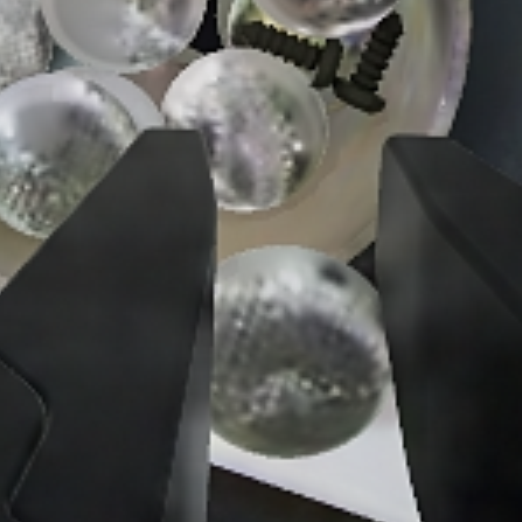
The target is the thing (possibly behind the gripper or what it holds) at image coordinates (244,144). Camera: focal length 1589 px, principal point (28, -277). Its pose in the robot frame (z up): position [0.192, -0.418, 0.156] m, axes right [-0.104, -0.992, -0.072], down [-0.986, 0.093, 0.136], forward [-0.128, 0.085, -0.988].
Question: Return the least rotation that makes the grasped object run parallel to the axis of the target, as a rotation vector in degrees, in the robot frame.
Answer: [0, 5, 0]
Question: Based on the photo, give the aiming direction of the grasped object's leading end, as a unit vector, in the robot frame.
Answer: [0.08, -0.01, -1.00]
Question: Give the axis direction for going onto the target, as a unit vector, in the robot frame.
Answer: [0.00, 0.00, -1.00]
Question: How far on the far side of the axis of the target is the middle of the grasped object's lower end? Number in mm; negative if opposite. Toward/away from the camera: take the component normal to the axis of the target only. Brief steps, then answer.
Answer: Leading end at (283, 344), target at (244, 144)
Gap along the axis ≈ 34.6 mm
Pushed straight on, it lands at (250, 146)
Its miss has a component of 2.3 px away from the camera
Scale that way ≈ 10.52 px/mm
Offset = 2.3 / 10.52 = 0.2 mm
Answer: 0.2
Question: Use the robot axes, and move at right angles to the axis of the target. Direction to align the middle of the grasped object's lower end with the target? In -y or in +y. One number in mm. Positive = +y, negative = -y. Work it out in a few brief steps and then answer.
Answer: Move right ≈ -0.5 mm, along [0.07, -1.00, 0.00]
Move away from the camera ≈ -0.2 mm, along [-1.00, -0.07, 0.00]
y: -0.5 × -1.0 + -0.2 × -0.07 = 0.5 mm
Answer: 0.5
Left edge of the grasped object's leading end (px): (170, 357)
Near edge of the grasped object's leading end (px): (266, 242)
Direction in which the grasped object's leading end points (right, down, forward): [0.07, -0.22, 0.97]
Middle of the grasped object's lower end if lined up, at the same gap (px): (275, 342)
